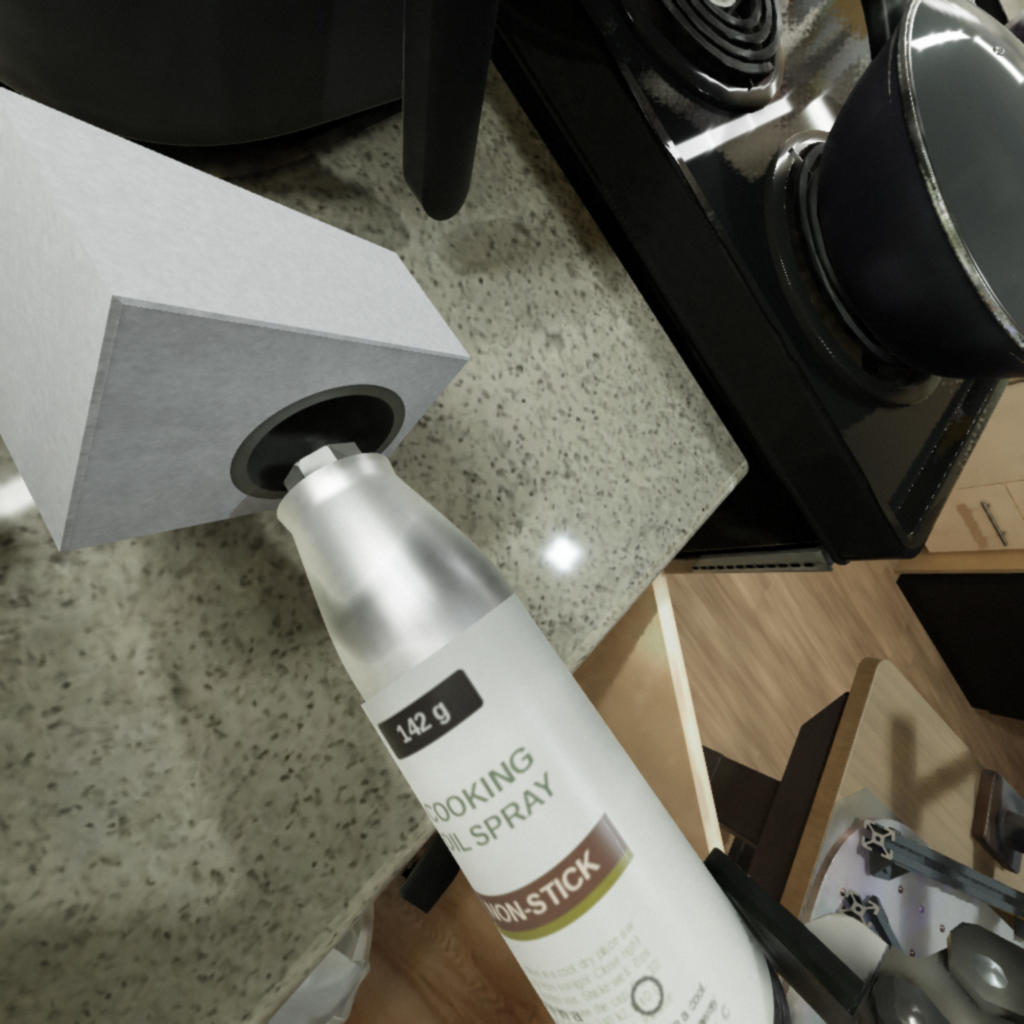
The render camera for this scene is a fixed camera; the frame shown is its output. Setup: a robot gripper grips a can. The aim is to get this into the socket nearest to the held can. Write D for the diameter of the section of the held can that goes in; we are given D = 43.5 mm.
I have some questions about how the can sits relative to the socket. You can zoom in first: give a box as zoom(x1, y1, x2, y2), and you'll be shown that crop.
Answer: zoom(80, 320, 710, 950)
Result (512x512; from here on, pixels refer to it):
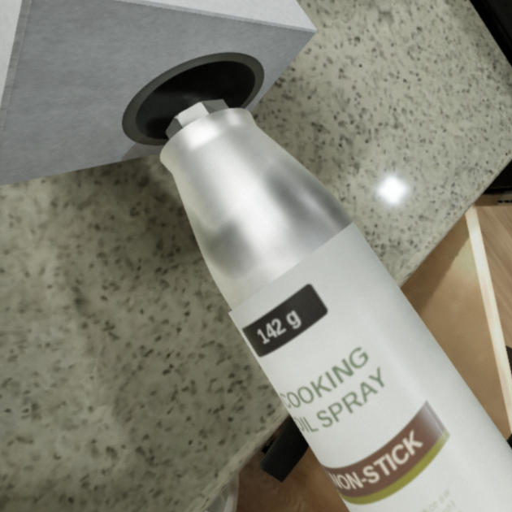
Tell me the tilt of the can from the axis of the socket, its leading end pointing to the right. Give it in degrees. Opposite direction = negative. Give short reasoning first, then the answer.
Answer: Leading end at [198, 119]
50 mm back along its center line: [268, 225]
If it were straight, that would be at [265, 227]
The difference has a component of 3.0 px to the right
At about 2.8 px/mm, that's 3.0 / 2.8 = 1.1 mm
Its back end leans asin(1.1 / 50) = 1° that way, so its leading end points to the left
Answer: -1
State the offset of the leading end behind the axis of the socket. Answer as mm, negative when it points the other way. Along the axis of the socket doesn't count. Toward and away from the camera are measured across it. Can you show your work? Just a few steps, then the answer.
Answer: Leading end at [198, 119], socket at [200, 103]
Gap along the axis ≈ 3.2 mm
Pushed straight in, it lands at [194, 113]
Its miss has a component of 6.4 px away from the viewer
Scale that way ≈ 1.23 px/mm
Offset = 6.4 / 1.23 = 5.2 mm
Answer: 5.2
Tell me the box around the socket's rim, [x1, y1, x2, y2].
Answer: [136, 61, 254, 139]
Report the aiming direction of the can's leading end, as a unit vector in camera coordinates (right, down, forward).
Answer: [-0.58, -0.80, 0.14]
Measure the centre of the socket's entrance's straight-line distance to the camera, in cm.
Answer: 14.6 cm
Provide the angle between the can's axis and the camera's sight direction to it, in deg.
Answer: 64
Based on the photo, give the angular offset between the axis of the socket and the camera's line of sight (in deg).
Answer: 63
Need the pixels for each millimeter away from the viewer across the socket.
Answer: 1.3
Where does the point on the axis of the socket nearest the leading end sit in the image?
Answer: [204, 109]
